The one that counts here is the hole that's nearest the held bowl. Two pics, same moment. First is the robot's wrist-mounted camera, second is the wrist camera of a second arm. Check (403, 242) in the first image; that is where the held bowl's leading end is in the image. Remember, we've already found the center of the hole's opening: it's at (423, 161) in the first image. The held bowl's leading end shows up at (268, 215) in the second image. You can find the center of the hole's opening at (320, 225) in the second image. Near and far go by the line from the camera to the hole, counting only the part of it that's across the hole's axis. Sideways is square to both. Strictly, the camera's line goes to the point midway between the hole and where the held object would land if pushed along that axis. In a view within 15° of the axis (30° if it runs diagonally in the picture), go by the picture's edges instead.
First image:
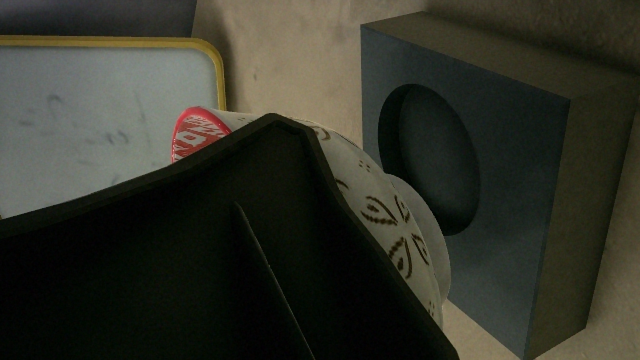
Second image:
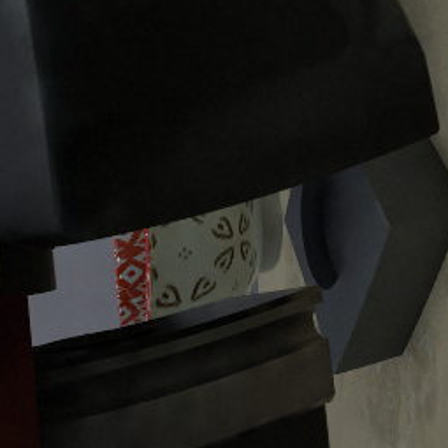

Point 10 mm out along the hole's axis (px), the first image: (402, 168)
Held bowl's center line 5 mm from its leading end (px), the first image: (391, 247)
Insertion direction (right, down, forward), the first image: [0.86, -0.29, 0.42]
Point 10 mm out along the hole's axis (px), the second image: (299, 231)
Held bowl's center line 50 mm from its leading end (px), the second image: (149, 238)
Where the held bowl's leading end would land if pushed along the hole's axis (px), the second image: (337, 198)
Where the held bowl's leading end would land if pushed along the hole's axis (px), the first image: (472, 213)
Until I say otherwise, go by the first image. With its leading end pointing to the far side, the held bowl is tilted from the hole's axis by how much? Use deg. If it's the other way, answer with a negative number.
0
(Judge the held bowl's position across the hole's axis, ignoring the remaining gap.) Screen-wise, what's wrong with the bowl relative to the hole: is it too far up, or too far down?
It's too far down on the screen.
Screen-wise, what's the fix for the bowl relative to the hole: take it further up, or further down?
Take it further up on the screen.
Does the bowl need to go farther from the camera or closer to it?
Farther from the camera, by 15.7 mm.
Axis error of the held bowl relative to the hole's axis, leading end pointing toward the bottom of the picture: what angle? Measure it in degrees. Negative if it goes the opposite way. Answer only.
1
